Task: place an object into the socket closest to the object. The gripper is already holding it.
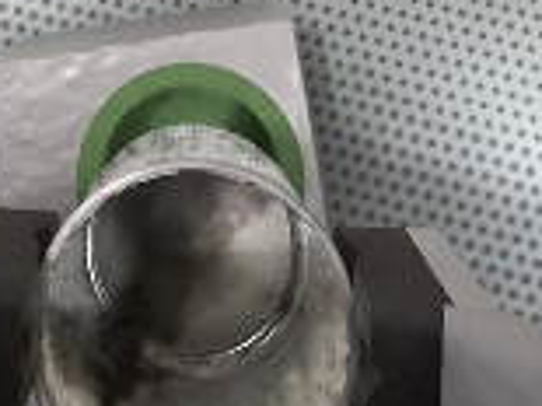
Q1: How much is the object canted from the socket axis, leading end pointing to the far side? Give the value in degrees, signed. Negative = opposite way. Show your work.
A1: If it were straight, the object would be seen about 28° from end-on
It's seen about 26° from end-on
Its back end leans 28 - 26 = 2° to the near side, so its leading end points to the far side
Answer: 2
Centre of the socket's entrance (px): (190,180)
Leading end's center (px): (192,240)
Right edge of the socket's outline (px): (281,175)
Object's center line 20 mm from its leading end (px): (193,318)
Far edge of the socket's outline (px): (195,277)
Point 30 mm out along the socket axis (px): (194,259)
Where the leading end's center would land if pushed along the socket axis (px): (188,168)
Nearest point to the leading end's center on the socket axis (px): (194,255)
